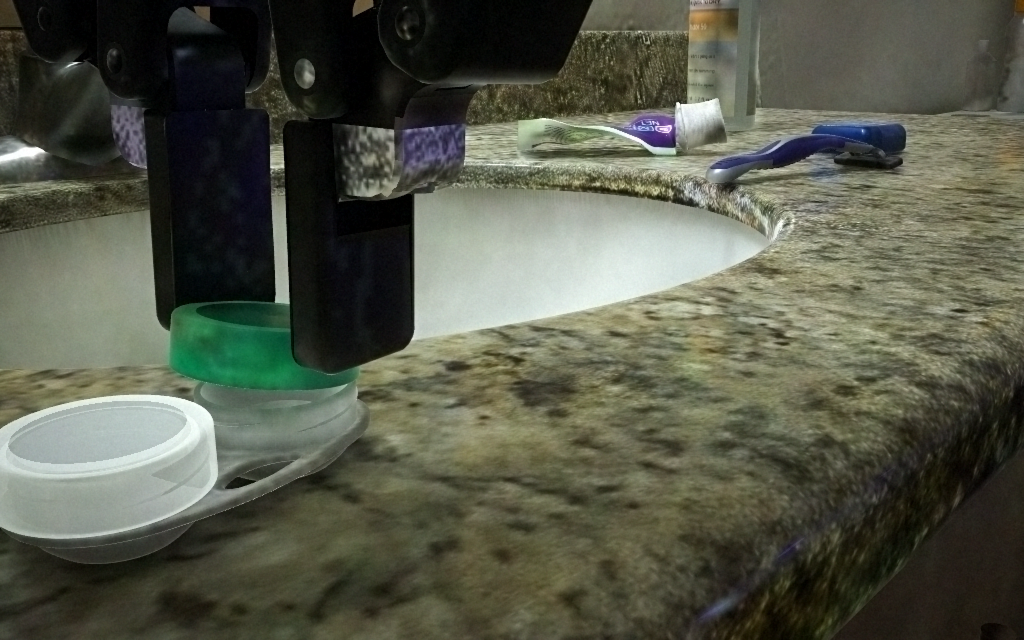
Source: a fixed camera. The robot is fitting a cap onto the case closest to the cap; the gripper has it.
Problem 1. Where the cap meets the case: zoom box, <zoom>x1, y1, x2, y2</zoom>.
<zoom>120, 200, 470, 550</zoom>
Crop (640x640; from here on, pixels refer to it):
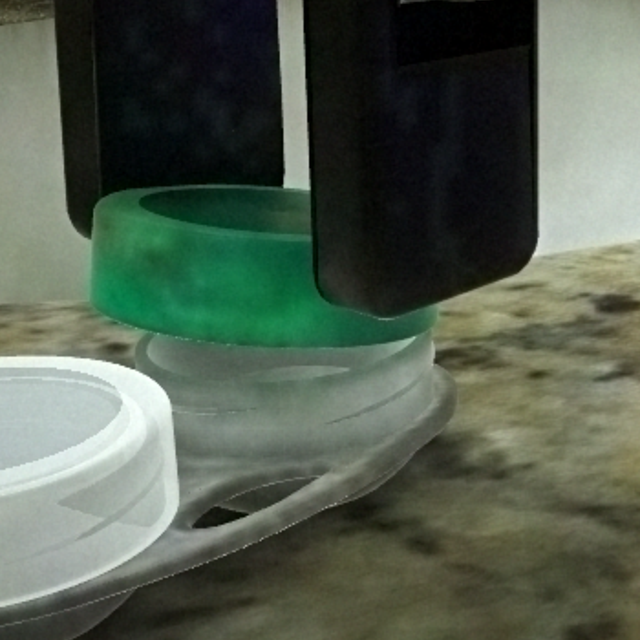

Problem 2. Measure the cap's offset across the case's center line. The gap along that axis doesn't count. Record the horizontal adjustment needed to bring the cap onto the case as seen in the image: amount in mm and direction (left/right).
1.4 mm right

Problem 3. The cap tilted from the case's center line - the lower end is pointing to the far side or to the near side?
Near side

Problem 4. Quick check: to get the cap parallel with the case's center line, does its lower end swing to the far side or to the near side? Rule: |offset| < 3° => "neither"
Far side

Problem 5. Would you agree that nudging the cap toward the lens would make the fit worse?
Yes

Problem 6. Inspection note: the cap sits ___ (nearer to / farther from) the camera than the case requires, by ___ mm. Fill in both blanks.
Nearer to, 2.0 mm

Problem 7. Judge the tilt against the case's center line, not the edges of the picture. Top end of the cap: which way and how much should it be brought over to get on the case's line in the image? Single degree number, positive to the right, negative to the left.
-8.5°

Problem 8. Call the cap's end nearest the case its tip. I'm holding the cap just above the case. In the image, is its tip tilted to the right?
No

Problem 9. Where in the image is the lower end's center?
[267, 308]

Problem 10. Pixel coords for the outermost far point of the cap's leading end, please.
[263, 274]

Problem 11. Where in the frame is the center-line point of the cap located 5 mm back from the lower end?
[271, 254]

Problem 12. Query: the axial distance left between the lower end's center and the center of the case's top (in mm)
3.3

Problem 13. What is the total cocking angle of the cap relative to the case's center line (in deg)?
10.1
